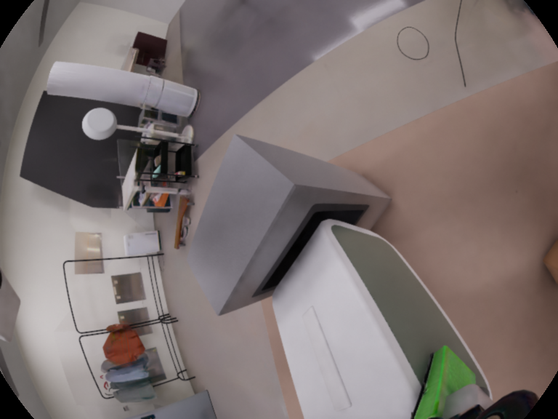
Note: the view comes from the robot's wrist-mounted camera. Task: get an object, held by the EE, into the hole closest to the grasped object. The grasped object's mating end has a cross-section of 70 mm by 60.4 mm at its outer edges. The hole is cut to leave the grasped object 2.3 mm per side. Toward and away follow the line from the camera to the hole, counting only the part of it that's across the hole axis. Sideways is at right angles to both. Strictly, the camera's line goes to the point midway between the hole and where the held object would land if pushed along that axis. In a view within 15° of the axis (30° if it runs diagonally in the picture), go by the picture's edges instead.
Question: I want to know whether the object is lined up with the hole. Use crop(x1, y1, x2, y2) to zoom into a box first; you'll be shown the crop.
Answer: crop(190, 109, 500, 419)
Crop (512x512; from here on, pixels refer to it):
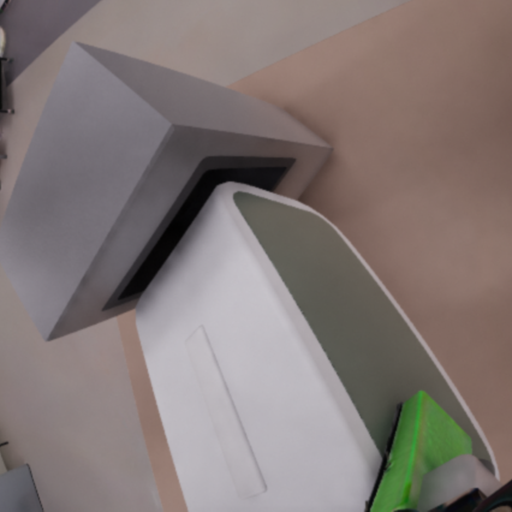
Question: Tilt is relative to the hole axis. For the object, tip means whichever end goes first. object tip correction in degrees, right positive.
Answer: -12.6
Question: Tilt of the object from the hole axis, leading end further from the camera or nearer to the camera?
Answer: further
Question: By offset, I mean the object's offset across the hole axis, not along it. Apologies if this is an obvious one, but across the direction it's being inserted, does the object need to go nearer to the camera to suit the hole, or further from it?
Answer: nearer
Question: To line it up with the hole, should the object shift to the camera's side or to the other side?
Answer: the camera's side
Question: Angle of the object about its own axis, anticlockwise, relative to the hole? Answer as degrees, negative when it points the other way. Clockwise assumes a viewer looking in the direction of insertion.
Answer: 1.4
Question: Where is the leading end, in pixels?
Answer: (229, 246)
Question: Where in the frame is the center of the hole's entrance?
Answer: (212, 229)
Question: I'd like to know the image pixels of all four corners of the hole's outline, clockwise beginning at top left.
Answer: (206, 169), (288, 166), (215, 261), (115, 301)
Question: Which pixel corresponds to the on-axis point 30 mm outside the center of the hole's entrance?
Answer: (262, 279)
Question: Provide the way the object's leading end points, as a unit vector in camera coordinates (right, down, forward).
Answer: [-0.22, -0.55, 0.81]
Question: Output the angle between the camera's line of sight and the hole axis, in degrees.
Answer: 73.2
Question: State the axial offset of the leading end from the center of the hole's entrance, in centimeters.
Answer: 0.98
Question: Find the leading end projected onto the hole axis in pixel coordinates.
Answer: (228, 245)
